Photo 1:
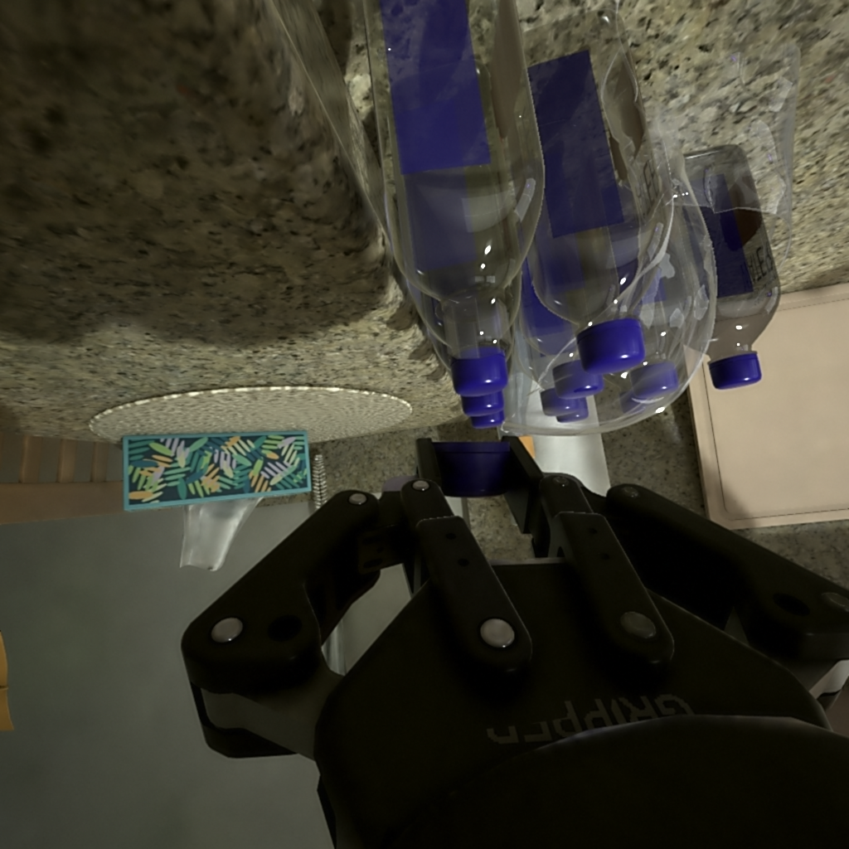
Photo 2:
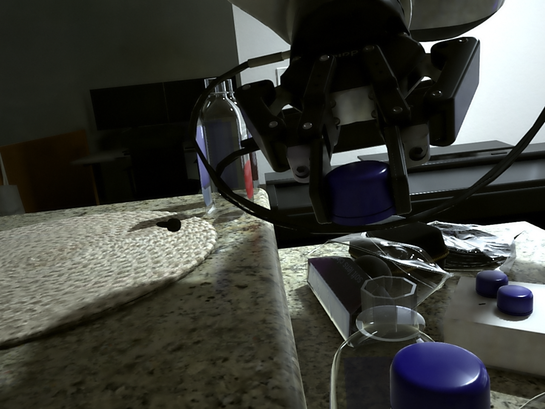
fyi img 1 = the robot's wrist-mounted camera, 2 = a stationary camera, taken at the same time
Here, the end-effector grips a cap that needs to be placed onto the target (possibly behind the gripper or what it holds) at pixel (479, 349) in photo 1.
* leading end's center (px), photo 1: (469, 441)
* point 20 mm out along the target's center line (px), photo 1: (486, 397)
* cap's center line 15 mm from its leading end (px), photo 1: (469, 480)
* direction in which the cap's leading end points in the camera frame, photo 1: [0.00, -1.00, 0.04]
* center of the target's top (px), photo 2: (388, 286)
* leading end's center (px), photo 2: (363, 211)
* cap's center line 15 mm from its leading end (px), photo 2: (358, 179)
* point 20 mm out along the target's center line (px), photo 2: (386, 246)
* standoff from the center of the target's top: 36.9 mm
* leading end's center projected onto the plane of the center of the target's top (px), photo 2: (367, 286)
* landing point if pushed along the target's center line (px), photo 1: (457, 350)

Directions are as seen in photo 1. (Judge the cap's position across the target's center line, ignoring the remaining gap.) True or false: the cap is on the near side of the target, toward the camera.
True

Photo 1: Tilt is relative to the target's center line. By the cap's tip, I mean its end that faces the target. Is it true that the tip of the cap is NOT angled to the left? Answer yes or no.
yes

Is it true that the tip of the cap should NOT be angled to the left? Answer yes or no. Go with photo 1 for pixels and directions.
no

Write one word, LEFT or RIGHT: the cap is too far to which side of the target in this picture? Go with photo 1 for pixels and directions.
LEFT

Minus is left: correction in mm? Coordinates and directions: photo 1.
9.1 mm

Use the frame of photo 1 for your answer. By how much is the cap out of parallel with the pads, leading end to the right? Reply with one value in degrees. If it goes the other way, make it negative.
0

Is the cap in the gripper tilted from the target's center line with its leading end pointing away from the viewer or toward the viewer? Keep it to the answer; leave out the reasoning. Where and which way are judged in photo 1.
toward

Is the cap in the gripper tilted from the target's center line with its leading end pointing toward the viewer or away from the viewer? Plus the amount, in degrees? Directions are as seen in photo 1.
5° toward
